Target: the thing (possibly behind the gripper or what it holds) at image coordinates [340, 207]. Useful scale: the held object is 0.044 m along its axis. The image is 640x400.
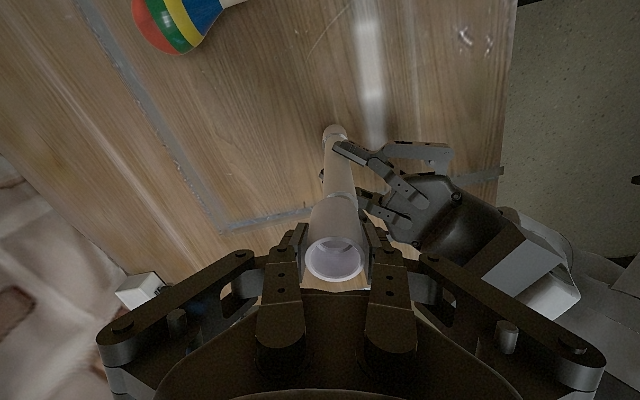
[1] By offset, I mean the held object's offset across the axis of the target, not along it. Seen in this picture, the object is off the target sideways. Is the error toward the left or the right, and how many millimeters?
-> Toward the left, 4.5 mm

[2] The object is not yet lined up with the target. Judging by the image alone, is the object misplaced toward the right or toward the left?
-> Toward the left

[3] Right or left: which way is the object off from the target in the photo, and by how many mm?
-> Left, 4.5 mm

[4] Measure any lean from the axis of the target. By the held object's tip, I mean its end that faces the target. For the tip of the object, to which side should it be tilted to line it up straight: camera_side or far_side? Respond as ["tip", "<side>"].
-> ["tip", "camera_side"]

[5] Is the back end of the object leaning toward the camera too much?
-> Yes

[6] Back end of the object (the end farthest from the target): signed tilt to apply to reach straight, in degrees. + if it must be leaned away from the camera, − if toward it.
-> 2°

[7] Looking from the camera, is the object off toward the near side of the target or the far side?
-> Far side
